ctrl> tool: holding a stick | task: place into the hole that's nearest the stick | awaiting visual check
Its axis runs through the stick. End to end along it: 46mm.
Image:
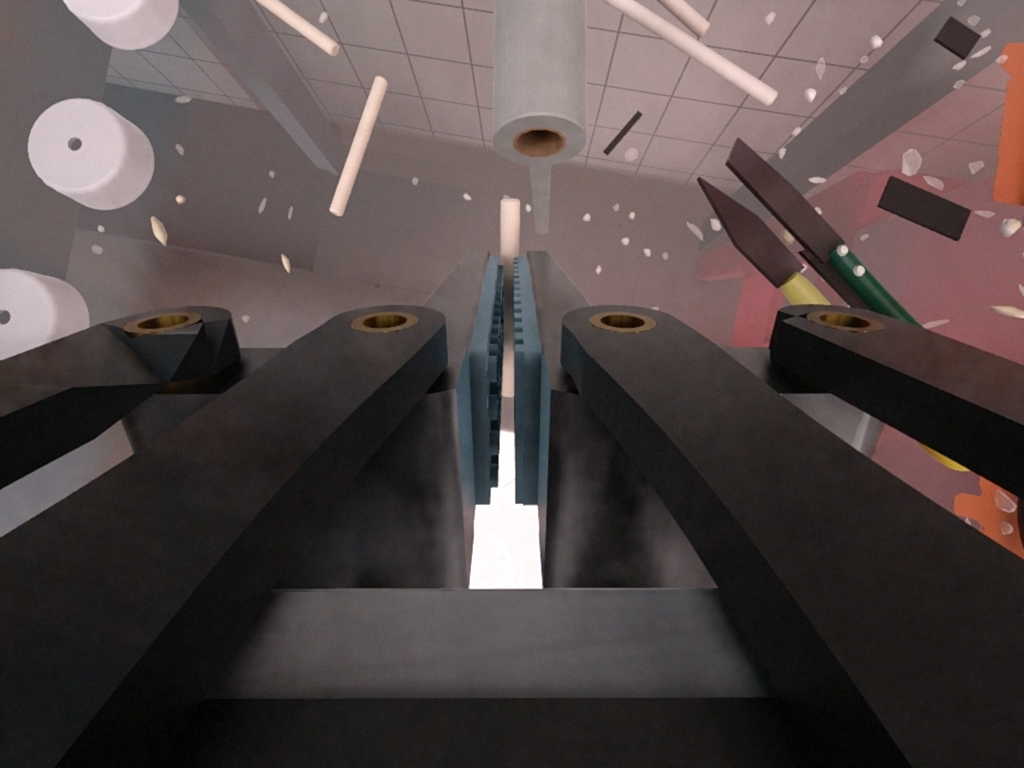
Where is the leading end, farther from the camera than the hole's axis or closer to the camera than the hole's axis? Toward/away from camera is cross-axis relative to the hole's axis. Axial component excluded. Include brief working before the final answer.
Leading end at [510, 198], hole at [539, 143]
Gap along the axis ≈ 11.1 mm
Pushed straight in, it lands at [510, 148]
Its miss has a component of 4.8 px farther from the camera
Scale that way ≈ 2.56 px/mm
Offset = 4.8 / 2.56 = 1.9 mm
=> Farther

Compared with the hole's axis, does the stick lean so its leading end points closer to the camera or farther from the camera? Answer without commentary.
Closer

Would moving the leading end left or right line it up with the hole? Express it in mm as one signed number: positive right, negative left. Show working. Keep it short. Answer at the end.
Leading end at [510, 198], hole at [539, 143]
Gap along the axis ≈ 11.1 mm
Pushed straight in, it lands at [510, 148]
Its miss has a component of 28.6 px left
Scale that way ≈ 4.71 px/mm
Offset = 28.6 / 4.71 = 6.1 mm
=> 6.1

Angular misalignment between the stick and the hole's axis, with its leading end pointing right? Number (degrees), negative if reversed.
1

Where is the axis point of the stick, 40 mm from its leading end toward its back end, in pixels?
[508, 372]

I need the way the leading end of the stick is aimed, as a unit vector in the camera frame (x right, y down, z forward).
[0.01, -0.92, -0.40]

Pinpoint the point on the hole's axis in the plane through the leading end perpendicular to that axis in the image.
[539, 194]

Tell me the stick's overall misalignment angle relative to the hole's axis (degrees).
27 deg
